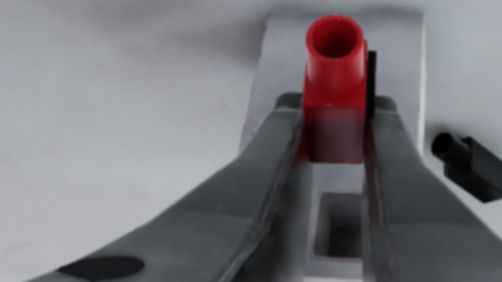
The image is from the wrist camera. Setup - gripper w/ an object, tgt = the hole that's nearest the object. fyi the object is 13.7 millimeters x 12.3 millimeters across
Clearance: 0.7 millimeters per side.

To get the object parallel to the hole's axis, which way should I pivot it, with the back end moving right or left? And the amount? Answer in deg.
4° left
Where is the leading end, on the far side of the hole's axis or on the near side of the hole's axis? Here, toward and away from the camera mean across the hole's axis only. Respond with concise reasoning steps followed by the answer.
Leading end at (342, 131), hole at (346, 224)
Gap along the axis ≈ 32.6 mm
Pushed straight in, it lands at (357, 203)
Its miss has a component of 17.6 px to the far side
Scale that way ≈ 4.16 px/mm
Offset = 17.6 / 4.16 = 4.2 mm
Answer: far side
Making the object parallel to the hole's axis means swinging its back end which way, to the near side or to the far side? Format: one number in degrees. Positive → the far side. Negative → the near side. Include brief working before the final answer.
Leading end at (342, 131)
30 mm back along its center line: (339, 48)
If it were straight, that would be at (322, 38)
The difference has a component of 12.8 px to the near side
At about 4.9 px/mm, that's 12.8 / 4.9 = 2.6 mm
Its back end leans asin(2.6 / 30) = 5° that way, so its leading end points to the far side
Answer: 5
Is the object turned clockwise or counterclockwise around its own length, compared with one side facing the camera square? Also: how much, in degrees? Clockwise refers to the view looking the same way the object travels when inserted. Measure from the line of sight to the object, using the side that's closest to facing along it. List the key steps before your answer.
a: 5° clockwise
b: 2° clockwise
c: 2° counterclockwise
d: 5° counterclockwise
Across its leading end, its midline runs from (310, 130) to (373, 132)
Square to the camera, that would run from (310, 132) to (373, 130)
So it's rolled about 5° clockwise
Answer: a
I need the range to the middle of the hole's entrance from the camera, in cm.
17.2 cm
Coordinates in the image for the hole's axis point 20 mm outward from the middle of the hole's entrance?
(337, 184)
